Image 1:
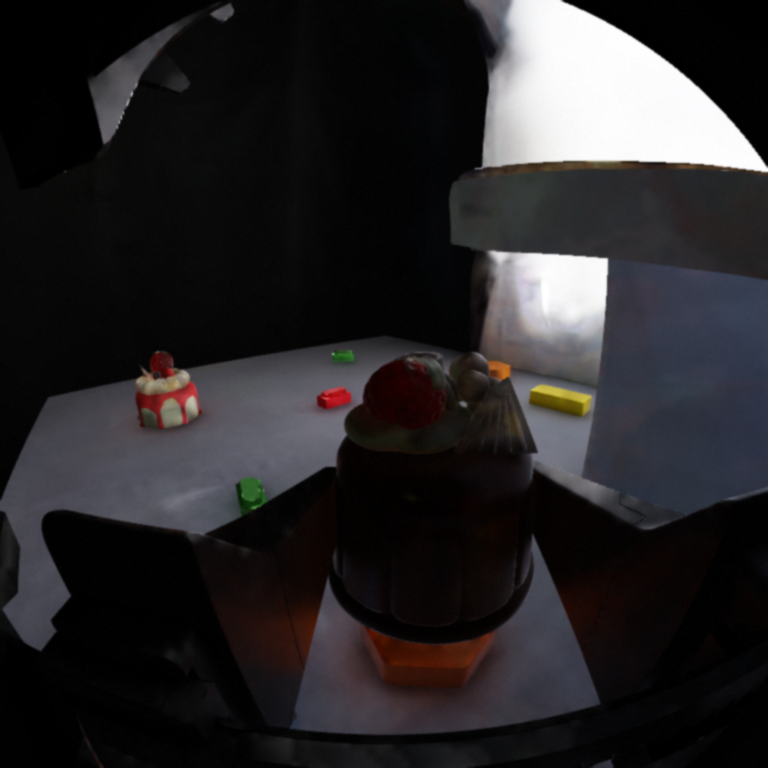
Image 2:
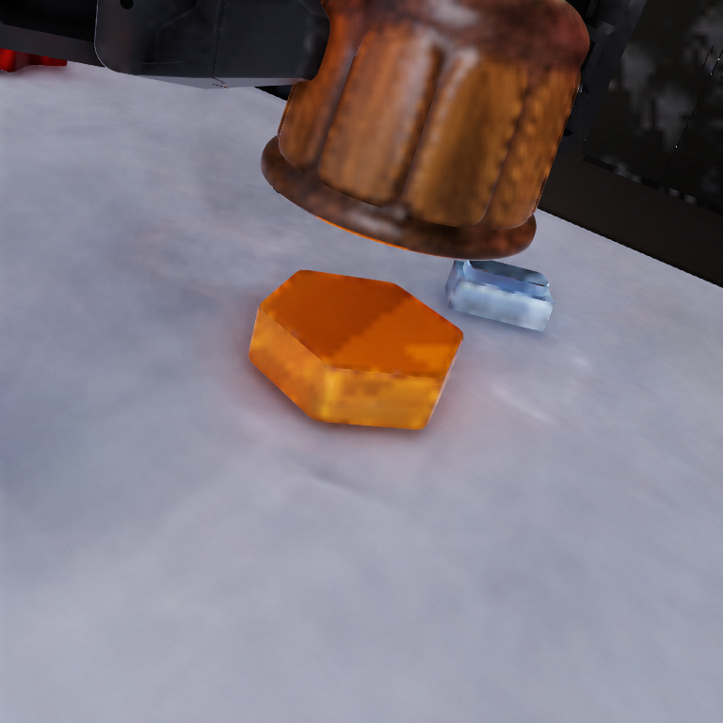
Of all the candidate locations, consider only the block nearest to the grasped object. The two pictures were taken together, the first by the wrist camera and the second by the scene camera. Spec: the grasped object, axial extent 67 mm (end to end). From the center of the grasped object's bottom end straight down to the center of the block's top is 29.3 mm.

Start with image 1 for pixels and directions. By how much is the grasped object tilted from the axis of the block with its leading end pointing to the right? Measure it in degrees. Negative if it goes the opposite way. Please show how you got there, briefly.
Leading end at x=432, y=566
50 mm back along its center line: x=439, y=419
If it were straight, that would be at x=441, y=419
The difference has a component of 2.4 px to the left
At about 3.94 px/mm, that's 2.4 / 3.94 = 0.6 mm
Its top leans asin(0.6 / 50) = 1° that way, so its leading end points to the right
Answer: 1

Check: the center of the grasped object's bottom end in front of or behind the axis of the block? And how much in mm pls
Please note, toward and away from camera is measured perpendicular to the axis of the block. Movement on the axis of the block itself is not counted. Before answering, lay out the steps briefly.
Image 1: leading end at x=432, y=566, block at x=429, y=616
Image 2: leading end at x=397, y=199, block at x=365, y=318
Let g be the gap along the axis, d the offset away from image 1's camera, and s the offset to the right in image 1
s ≈ -0.4 mm
In image 1 it looks 15.9 mm out along the axis: 0.64 g + 0.77 d = 15.9
In image 2 it looks 27.7 mm out along the axis: 0.89 g - 0.43 d - 0.14 s = 27.7
Solving: g = 29.3 mm, d = -3.7 mm
Answer: 3.7 mm in front
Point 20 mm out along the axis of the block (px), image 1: x=432, y=579
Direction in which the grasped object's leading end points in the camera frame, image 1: [0.02, 0.96, 0.28]
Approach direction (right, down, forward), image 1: [0.01, 0.96, 0.29]
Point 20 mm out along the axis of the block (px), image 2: x=388, y=243
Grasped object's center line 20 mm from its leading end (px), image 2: x=425, y=110
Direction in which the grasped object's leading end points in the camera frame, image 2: [-0.26, 0.82, 0.50]
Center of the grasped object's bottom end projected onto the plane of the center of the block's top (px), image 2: x=364, y=311
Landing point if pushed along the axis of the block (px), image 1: x=427, y=623

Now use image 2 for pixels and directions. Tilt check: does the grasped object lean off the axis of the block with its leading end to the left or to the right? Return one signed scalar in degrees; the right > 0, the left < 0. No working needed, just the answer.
-1

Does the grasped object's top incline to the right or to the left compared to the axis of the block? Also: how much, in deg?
1 degree right

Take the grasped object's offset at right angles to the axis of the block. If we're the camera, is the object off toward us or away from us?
away from us

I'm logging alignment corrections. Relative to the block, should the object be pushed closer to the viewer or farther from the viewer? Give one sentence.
It should be pushed closer to the viewer.
